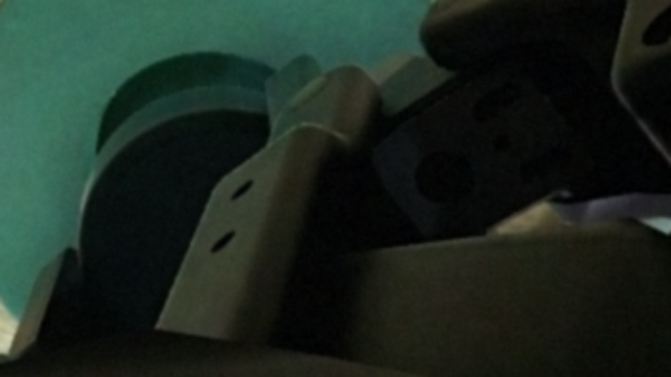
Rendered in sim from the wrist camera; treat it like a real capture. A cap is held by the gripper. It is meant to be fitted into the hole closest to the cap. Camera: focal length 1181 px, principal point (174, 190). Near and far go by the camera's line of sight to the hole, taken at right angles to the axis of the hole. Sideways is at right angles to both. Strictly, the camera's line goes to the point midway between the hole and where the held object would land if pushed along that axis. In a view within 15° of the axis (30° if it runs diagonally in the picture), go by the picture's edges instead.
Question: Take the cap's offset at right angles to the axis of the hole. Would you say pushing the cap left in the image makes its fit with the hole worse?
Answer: No
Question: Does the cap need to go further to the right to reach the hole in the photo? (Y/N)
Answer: N
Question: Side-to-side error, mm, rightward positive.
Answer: 2.7 mm
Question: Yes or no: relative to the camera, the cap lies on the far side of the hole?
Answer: Yes
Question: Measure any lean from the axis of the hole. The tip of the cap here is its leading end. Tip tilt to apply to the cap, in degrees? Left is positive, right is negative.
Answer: -11°
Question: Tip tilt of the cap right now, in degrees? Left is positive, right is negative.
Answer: +11°
